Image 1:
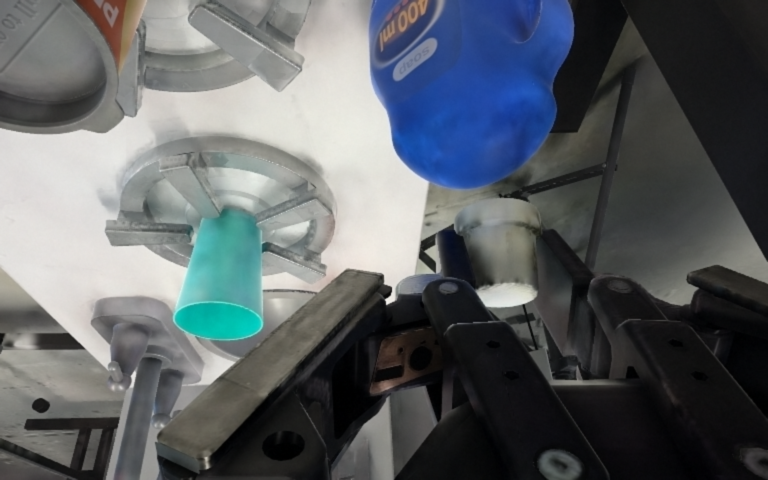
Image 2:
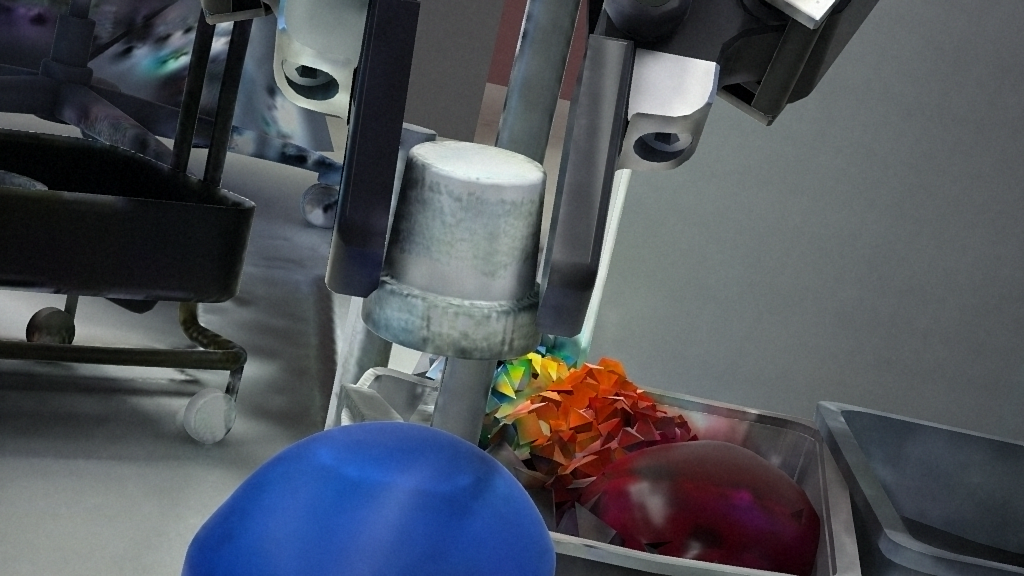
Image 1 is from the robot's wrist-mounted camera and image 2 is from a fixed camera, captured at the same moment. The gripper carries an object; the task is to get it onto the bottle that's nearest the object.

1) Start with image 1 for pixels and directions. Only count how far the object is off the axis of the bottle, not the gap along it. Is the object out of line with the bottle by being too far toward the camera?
No
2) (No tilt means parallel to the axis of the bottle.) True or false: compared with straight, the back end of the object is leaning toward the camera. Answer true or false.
false
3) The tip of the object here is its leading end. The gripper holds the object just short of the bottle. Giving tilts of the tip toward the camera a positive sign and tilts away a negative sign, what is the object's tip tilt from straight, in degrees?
+6°
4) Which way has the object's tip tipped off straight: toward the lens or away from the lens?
Toward the lens, by 6°.
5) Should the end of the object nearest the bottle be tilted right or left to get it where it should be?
left
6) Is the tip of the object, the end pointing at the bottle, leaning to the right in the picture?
Yes
